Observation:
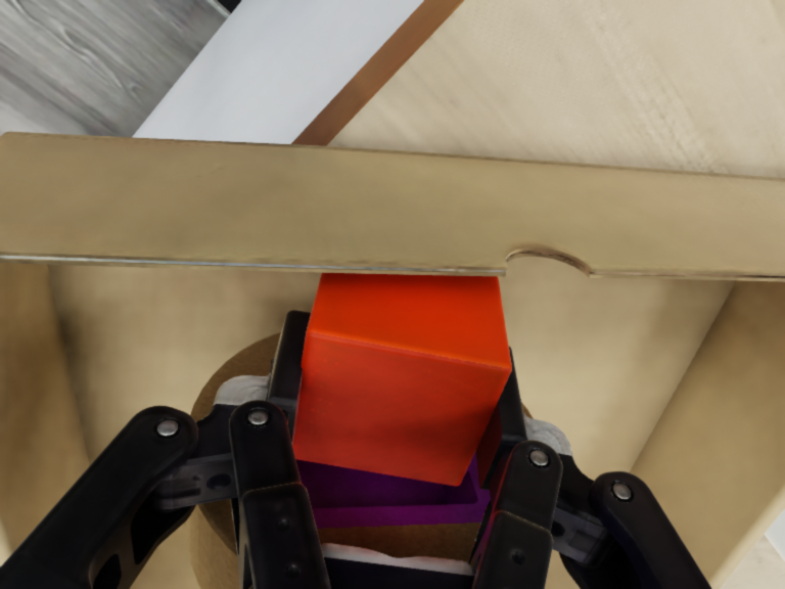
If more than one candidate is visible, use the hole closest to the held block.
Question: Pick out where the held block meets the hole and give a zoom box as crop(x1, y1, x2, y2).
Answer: crop(220, 150, 640, 570)
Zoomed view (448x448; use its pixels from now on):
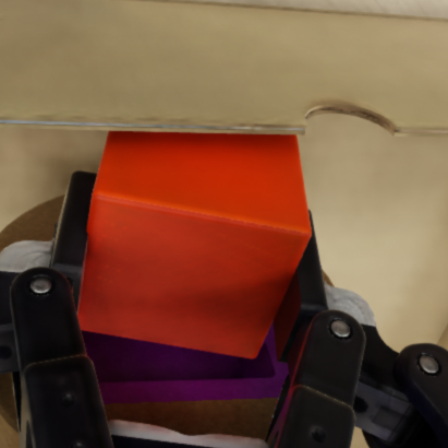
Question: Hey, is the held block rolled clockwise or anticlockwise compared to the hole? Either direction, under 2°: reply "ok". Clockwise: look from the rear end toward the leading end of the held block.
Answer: clockwise
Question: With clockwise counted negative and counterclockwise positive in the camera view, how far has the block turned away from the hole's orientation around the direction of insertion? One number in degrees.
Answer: -12°
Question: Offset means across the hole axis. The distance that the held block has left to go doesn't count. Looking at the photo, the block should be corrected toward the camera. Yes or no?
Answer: Yes
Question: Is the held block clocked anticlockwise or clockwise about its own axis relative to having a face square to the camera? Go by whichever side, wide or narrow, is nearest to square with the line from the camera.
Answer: anticlockwise
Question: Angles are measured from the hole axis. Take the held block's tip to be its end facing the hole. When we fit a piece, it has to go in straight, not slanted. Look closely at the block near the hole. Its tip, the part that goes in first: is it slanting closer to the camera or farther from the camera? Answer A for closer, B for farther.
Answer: B
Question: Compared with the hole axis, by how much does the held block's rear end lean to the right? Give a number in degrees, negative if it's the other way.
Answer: 1
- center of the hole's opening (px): [166, 300]
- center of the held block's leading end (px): [171, 275]
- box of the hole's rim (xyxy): [73, 235, 276, 383]
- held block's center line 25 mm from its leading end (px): [187, 215]
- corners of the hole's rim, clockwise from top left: [73, 235], [232, 239], [276, 377], [78, 383]
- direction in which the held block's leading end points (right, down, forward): [-0.19, 0.78, 0.60]
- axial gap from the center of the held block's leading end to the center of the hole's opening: 5.5 mm
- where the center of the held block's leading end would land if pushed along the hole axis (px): [168, 287]
